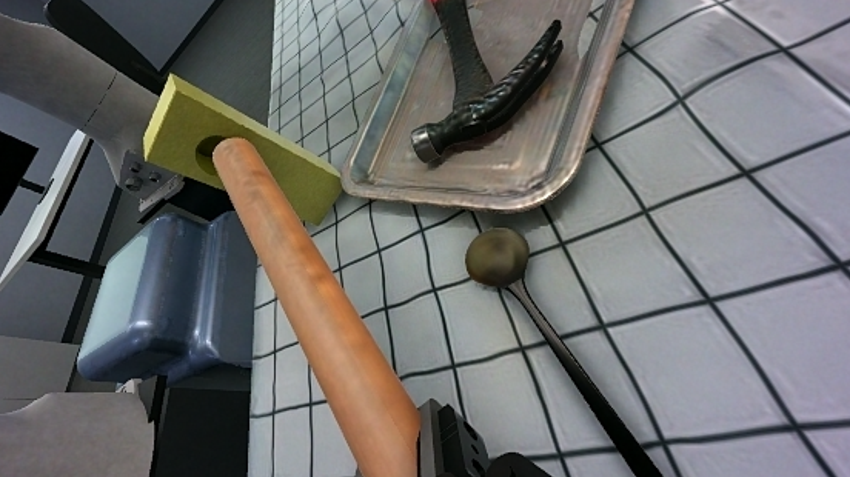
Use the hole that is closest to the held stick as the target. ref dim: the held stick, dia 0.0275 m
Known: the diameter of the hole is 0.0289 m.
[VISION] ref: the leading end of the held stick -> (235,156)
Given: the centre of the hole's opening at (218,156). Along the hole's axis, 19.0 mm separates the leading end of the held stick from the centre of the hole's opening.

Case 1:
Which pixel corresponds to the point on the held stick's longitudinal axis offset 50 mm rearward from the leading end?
(261,204)
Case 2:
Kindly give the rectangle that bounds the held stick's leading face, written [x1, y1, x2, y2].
[212, 136, 256, 175]
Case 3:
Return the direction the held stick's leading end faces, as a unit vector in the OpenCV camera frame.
[-0.51, -0.69, 0.51]
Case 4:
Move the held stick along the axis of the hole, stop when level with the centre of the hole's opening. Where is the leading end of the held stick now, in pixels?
(229,145)
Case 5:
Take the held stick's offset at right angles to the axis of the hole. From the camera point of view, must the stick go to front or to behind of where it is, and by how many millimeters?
To behind, 4.7 mm
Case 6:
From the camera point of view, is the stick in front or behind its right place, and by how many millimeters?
In front, 4.7 mm
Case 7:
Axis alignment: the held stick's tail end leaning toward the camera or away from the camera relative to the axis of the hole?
away
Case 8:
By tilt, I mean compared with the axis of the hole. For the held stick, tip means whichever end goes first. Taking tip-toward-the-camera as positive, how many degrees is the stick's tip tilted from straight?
11 degrees
